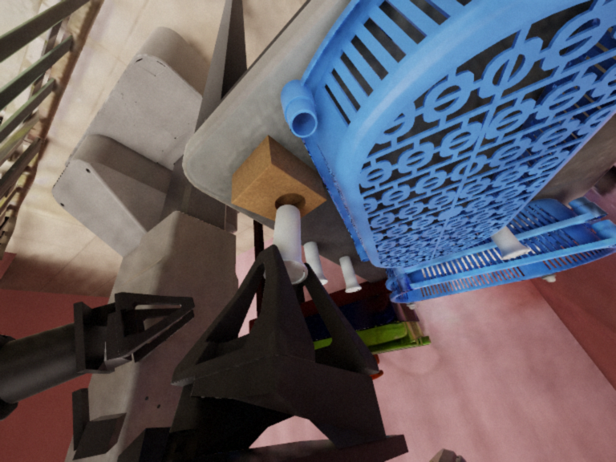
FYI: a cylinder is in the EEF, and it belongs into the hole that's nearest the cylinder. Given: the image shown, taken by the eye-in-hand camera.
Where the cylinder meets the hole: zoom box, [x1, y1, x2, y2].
[220, 180, 350, 310]
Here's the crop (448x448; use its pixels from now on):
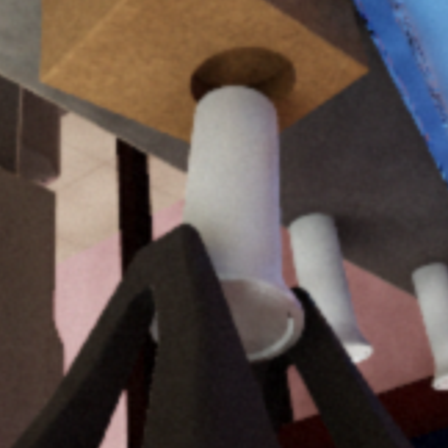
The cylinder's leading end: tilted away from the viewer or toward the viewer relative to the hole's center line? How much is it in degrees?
Away, 15°
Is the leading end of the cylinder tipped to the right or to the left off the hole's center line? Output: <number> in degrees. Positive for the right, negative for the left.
7
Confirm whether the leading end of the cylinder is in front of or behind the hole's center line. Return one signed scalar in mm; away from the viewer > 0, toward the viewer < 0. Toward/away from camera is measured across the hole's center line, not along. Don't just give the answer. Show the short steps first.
Leading end at x=236, y=117, hole at x=243, y=83
Gap along the axis ≈ 4.7 mm
Pushed straight in, it lands at x=234, y=104
Its miss has a component of 18.8 px away from the viewer
Scale that way ≈ 2.35 px/mm
Offset = 18.8 / 2.35 = 8.0 mm
Answer: 8.0
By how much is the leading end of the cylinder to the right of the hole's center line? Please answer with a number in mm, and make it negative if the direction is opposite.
-3.4
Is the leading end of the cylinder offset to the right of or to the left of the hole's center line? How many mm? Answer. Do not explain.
Left, 3.4 mm
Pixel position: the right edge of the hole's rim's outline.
x=296, y=76
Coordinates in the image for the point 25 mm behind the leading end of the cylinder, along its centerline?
x=233, y=183
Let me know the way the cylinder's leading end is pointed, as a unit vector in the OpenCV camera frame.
[-0.04, -0.70, 0.72]
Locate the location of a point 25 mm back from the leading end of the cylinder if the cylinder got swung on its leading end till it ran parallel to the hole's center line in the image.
x=248, y=197
